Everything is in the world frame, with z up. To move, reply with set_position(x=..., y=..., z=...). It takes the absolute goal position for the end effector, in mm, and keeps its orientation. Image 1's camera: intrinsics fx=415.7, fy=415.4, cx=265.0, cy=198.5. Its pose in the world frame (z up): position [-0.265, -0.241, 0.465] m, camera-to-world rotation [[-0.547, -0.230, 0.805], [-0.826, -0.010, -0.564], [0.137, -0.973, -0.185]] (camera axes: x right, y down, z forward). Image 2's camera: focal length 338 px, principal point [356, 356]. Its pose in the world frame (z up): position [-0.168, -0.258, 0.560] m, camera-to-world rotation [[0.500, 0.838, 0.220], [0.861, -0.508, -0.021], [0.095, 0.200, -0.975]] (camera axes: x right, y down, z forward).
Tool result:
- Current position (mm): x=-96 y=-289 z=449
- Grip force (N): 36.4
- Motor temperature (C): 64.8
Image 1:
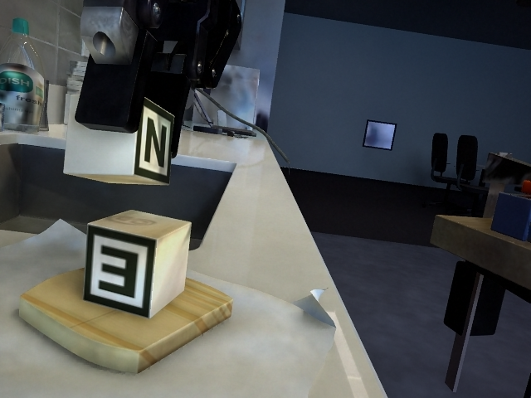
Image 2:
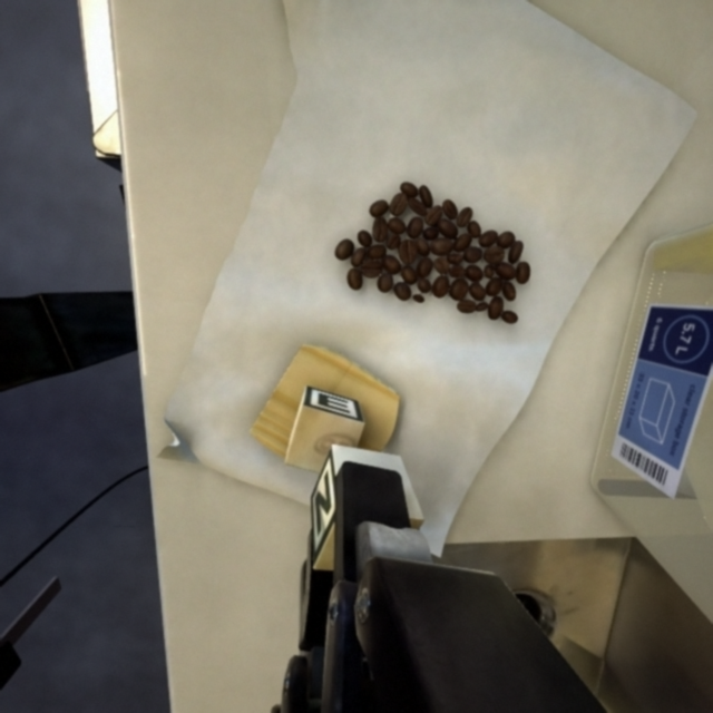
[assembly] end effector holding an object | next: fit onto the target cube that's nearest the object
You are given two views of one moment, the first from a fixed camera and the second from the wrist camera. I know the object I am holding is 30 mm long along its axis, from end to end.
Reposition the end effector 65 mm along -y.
set_position(x=-96, y=-354, z=449)
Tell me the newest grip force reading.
36.4 N
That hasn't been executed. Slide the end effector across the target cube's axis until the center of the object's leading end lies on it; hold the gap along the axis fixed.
set_position(x=-109, y=-296, z=449)
